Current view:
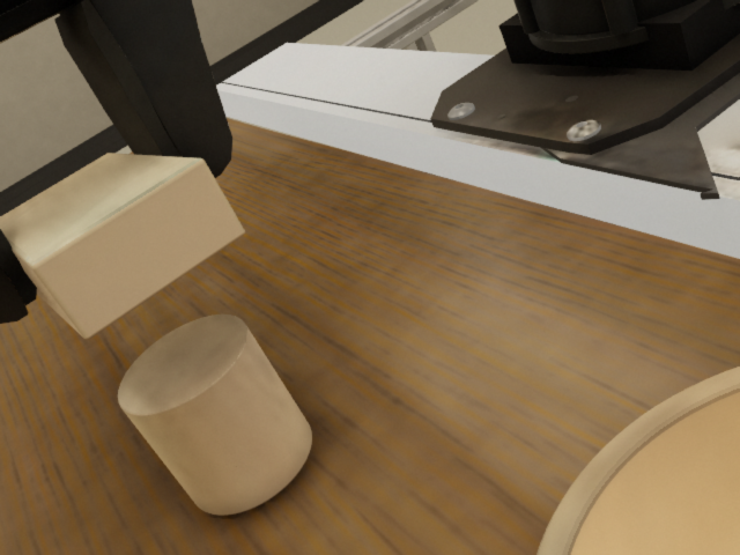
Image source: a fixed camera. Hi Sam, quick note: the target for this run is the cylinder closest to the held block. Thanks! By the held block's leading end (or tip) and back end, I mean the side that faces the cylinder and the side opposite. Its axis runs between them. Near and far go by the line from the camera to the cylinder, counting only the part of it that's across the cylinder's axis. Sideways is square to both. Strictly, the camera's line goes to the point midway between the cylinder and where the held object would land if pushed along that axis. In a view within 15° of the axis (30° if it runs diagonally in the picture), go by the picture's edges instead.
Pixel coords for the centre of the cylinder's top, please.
(181,360)

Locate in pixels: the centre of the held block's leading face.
(121,261)

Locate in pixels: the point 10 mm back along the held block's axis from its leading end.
(91,216)

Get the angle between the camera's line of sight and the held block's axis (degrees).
76

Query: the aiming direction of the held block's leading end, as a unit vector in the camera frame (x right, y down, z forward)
[0.43, 0.81, 0.39]

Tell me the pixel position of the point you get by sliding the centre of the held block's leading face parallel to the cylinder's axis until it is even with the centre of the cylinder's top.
(185,354)

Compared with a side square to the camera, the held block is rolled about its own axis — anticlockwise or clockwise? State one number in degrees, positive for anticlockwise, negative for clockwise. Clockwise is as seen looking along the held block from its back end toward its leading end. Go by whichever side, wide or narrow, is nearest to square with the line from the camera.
8

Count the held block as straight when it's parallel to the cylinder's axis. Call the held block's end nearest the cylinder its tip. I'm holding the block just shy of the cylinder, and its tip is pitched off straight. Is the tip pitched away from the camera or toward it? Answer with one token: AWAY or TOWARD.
TOWARD

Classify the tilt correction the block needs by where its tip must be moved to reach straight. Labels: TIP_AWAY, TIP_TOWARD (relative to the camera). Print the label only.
TIP_AWAY

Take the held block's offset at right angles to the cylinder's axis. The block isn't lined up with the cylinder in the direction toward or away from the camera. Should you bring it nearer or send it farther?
Nearer

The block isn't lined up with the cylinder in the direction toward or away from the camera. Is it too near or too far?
Too far
